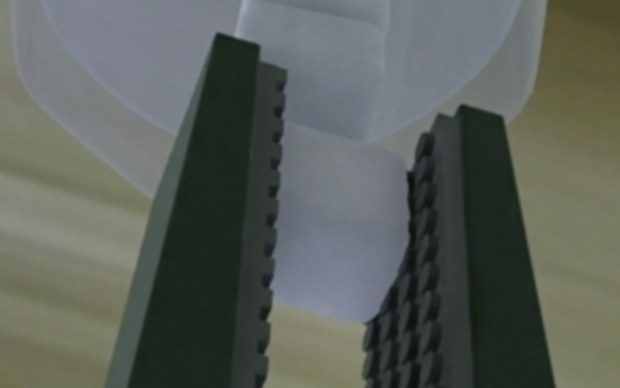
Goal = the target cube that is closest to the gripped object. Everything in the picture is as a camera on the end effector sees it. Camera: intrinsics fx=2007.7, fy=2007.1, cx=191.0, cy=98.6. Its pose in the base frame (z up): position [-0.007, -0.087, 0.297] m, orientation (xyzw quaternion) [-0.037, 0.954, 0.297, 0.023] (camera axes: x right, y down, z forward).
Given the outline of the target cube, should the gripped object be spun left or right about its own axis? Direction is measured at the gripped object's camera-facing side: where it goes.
Left
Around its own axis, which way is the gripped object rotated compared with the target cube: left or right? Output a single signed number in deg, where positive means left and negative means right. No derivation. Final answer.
-5
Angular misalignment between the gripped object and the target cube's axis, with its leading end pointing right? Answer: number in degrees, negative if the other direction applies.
0
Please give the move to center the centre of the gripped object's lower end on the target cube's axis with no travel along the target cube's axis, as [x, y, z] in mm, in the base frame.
[2.4, 0.1, 0.0]
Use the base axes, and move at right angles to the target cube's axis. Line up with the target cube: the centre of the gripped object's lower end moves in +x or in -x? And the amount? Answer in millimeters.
+x, 2.4 mm
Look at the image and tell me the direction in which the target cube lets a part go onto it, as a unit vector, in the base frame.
[0.00, 0.00, -1.00]
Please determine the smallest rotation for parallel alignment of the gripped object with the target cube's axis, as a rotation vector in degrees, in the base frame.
[1, 0, 0]
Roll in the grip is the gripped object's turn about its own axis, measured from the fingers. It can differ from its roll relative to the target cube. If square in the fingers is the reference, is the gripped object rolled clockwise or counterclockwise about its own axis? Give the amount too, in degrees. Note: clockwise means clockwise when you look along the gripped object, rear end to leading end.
Counterclockwise, 1 deg
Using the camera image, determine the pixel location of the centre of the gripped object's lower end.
(320, 172)
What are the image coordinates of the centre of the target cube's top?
(299, 129)
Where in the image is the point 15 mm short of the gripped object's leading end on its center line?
(316, 264)
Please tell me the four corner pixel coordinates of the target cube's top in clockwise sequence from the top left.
(245, 58), (384, 86), (350, 197), (216, 170)
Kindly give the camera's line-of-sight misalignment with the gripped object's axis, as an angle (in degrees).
37 deg
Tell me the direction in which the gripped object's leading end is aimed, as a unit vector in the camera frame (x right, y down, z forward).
[0.07, -0.57, 0.82]
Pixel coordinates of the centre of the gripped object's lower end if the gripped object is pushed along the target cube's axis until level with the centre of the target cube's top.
(321, 130)
